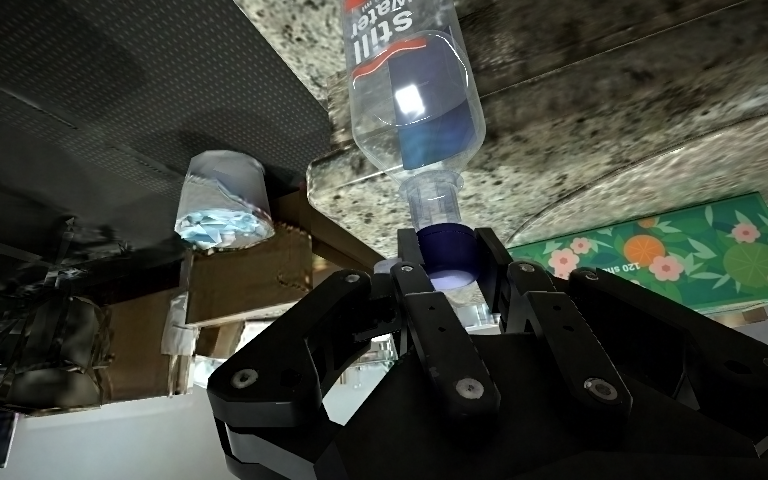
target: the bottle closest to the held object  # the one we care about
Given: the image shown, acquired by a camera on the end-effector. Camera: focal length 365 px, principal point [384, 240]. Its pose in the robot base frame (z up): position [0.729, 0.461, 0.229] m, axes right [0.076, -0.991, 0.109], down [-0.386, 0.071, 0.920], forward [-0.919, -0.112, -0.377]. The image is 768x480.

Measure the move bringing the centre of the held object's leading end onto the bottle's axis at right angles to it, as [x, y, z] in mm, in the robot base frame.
[-2.9, 0.8, 0.0]
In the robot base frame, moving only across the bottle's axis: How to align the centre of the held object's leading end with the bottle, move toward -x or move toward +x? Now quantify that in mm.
-x, 2.9 mm
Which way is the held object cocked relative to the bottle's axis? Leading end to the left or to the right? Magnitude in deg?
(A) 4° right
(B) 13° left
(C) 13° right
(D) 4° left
A
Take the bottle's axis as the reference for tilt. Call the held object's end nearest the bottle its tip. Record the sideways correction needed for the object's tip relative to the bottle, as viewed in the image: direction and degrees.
Left, 4°
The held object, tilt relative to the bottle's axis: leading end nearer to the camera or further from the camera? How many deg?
further, 7°
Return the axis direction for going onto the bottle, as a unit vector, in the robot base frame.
[0.00, 0.00, -1.00]
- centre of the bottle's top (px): [437, 223]
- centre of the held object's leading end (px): [443, 238]
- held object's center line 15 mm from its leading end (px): [446, 268]
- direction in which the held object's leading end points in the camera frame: [-0.01, -0.88, 0.48]
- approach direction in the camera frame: [-0.11, -0.92, 0.38]
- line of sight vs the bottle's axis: 66°
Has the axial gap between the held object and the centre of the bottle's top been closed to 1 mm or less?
no
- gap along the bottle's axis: 9.4 mm
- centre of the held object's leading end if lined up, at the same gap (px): [440, 241]
